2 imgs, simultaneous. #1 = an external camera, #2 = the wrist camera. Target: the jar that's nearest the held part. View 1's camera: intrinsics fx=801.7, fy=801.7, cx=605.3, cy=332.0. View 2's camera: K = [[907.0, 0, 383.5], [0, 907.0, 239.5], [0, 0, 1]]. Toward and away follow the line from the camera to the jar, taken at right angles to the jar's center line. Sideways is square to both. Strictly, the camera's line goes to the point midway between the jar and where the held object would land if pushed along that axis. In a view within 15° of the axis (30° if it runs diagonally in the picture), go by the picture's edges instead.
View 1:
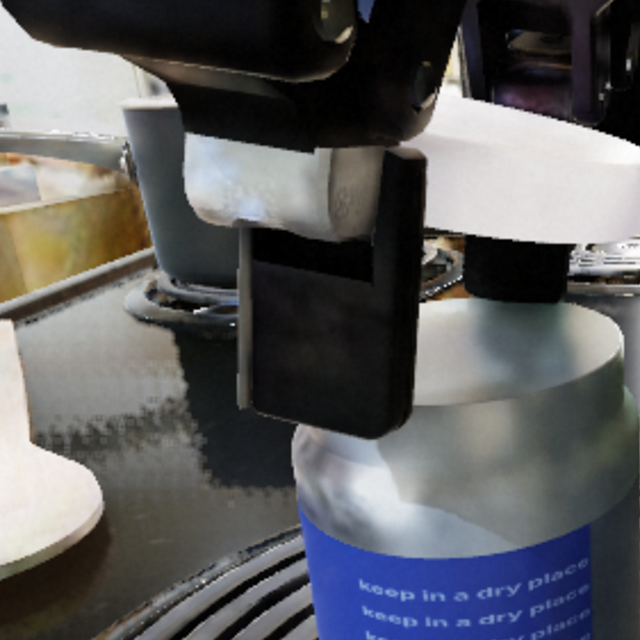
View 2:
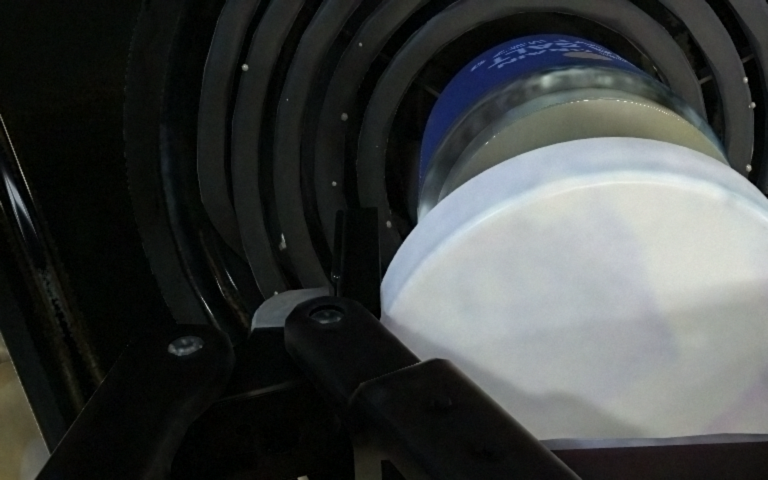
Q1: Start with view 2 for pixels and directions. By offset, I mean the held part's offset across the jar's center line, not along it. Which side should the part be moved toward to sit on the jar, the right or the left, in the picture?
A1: right
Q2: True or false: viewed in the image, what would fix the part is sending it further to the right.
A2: True
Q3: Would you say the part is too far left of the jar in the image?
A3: Yes
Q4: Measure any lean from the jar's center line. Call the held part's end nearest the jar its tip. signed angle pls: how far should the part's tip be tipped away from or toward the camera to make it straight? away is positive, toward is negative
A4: +14°
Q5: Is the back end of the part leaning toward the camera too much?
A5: No
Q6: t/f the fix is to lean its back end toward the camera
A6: true
